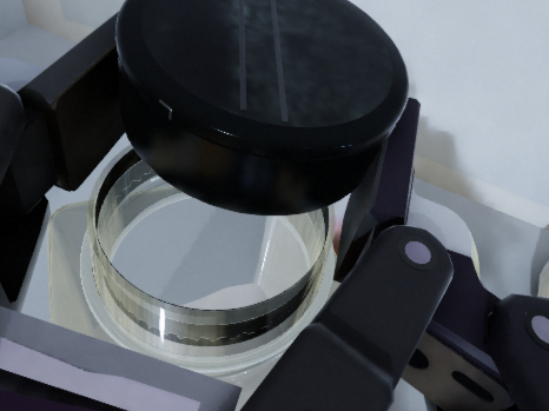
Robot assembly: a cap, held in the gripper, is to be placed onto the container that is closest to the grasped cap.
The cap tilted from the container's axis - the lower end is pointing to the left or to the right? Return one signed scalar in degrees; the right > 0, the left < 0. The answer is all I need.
-4
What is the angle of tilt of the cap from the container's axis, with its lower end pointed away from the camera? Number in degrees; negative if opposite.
1
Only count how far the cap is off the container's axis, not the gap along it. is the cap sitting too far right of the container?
yes
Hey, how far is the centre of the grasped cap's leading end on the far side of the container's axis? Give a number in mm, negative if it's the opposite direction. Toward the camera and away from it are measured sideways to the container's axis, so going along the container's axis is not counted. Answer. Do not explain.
18.7
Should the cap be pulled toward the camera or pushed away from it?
pulled
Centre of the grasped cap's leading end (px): (257, 113)
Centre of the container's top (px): (219, 203)
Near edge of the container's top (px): (202, 319)
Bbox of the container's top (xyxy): [87, 121, 335, 317]
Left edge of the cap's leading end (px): (124, 87)
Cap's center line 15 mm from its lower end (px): (270, 56)
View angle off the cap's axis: 48°
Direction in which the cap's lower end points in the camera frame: [-0.27, 0.62, 0.74]
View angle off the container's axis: 37°
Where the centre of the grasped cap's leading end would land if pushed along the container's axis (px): (252, 142)
